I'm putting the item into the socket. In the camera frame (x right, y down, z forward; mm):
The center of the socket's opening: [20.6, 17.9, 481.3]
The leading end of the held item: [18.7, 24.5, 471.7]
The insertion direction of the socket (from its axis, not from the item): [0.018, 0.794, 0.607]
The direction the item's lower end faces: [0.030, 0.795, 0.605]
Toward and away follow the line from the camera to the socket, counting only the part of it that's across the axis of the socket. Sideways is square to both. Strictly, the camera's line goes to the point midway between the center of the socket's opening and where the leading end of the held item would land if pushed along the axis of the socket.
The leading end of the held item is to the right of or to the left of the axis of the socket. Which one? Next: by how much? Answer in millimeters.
1.4 mm left
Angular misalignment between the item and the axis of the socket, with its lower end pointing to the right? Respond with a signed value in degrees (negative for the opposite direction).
1
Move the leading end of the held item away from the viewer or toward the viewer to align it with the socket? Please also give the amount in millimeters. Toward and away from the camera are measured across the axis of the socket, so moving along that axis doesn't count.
11.7 mm away
